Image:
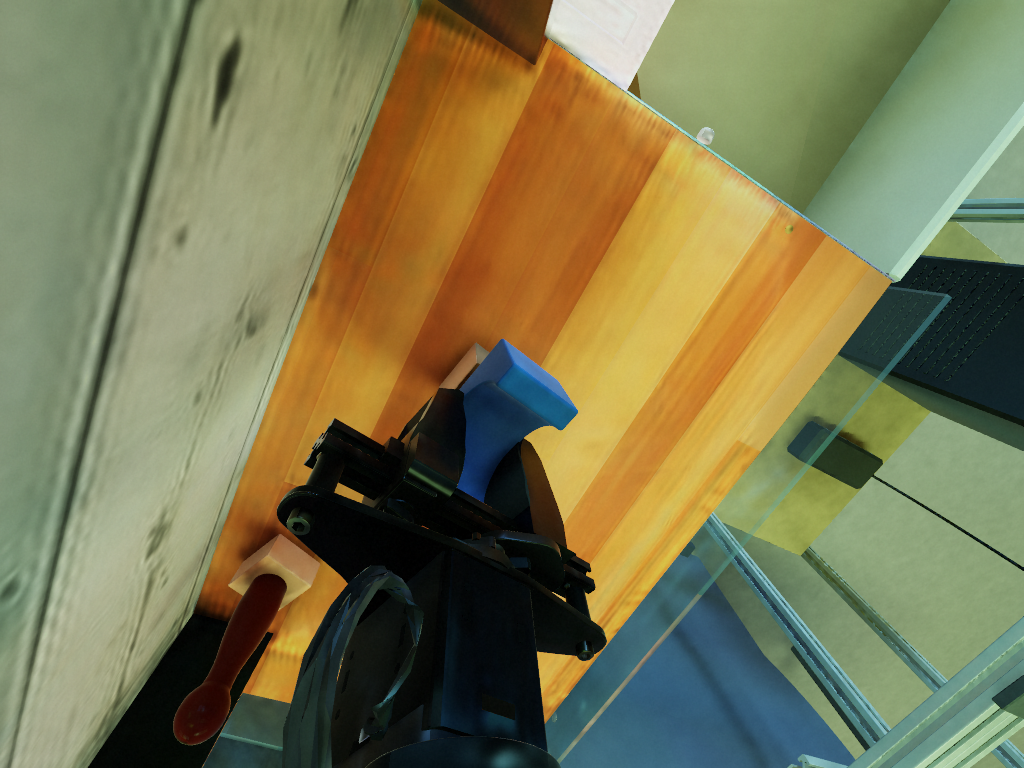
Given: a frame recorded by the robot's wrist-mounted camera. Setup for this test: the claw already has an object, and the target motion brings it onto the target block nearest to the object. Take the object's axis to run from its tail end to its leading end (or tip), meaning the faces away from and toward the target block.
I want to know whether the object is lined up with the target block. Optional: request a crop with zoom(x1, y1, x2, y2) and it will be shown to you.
zoom(360, 270, 610, 520)
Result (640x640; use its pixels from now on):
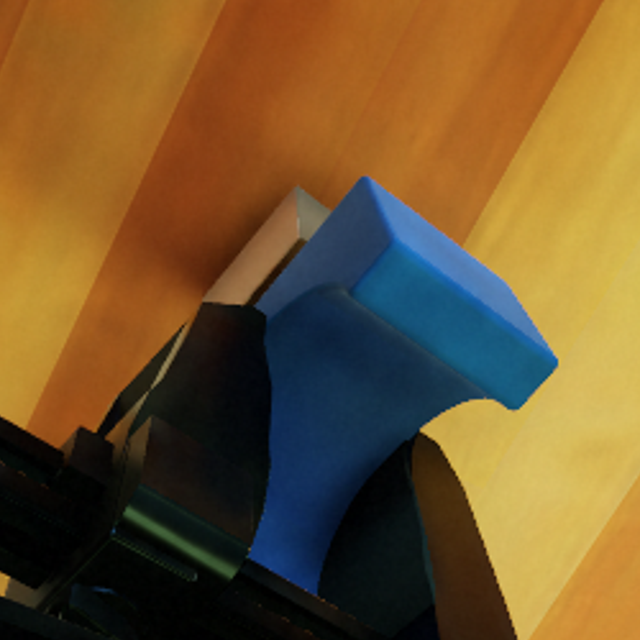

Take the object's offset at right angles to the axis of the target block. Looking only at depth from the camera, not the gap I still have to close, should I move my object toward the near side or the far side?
Toward the far side.

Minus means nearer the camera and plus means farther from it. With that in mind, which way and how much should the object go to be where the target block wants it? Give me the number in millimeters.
+2 mm

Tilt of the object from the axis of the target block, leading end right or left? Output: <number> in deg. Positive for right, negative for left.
-5

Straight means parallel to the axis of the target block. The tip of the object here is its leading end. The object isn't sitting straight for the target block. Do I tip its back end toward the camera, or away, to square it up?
Toward

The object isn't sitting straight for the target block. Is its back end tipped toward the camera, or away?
Away
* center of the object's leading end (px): [314, 374]
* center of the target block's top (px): [312, 351]
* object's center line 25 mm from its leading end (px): [335, 457]
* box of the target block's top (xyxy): [186, 233, 435, 460]
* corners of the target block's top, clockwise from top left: [298, 233], [435, 336], [324, 460], [186, 367]
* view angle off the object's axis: 28°
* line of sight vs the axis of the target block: 25°
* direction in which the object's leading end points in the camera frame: [-0.17, -0.38, 0.91]
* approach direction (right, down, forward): [-0.09, -0.37, 0.93]
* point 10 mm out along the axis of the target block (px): [313, 378]
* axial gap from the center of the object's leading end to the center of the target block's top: 13 mm
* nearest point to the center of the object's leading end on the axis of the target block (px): [314, 386]
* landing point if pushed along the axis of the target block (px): [311, 340]
